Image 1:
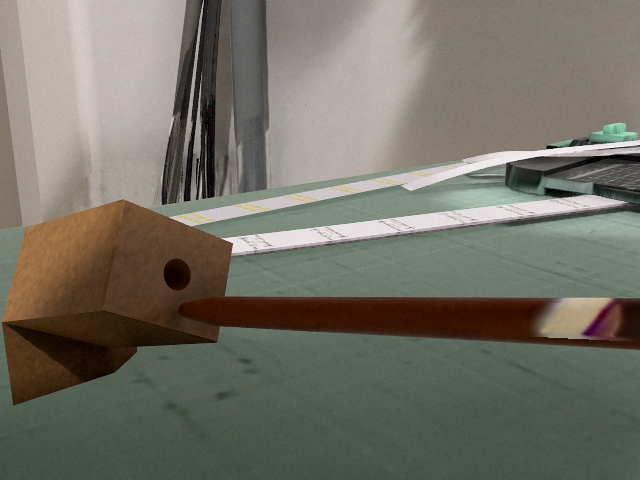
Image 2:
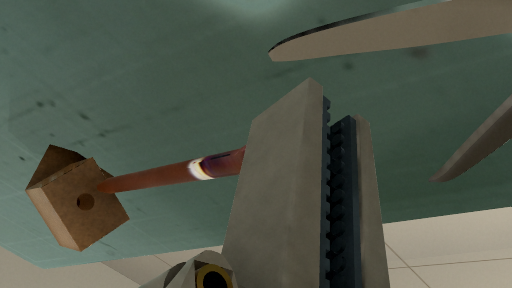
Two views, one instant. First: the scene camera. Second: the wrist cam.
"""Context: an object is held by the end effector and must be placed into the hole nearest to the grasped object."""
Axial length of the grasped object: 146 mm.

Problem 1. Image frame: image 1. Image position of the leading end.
(184, 310)
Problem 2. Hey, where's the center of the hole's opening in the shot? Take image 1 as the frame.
(177, 274)
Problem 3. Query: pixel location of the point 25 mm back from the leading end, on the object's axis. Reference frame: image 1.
(255, 311)
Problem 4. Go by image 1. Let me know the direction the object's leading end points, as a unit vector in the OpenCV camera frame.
[-0.72, 0.05, 0.69]
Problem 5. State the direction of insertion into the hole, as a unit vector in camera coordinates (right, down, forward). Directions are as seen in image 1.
[-0.74, 0.13, 0.66]
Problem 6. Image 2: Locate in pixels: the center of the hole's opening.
(85, 201)
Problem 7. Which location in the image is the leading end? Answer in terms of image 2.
(100, 187)
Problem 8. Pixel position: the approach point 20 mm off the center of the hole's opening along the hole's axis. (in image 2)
(97, 201)
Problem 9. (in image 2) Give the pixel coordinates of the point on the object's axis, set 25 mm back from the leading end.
(121, 183)
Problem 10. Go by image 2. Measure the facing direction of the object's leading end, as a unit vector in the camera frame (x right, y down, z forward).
[-0.56, 0.13, 0.82]
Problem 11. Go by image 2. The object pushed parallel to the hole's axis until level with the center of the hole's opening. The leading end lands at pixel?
(99, 187)
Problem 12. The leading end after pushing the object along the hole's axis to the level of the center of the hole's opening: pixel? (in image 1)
(178, 310)
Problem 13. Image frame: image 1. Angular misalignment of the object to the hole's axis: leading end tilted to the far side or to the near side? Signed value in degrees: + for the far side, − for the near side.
2
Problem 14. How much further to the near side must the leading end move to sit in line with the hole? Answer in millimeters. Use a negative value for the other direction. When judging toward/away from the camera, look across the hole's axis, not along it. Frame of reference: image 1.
-1
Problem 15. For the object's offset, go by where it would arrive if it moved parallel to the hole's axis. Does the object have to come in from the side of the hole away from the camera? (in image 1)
No
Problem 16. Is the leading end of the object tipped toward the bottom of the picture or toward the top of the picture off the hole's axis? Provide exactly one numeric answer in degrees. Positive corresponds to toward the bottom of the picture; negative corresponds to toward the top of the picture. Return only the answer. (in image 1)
-4
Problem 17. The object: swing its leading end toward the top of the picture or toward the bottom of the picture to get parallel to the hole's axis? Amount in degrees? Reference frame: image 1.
4 deg down
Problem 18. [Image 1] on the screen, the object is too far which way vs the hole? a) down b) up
a
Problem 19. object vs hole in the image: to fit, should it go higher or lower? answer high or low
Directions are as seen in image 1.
high
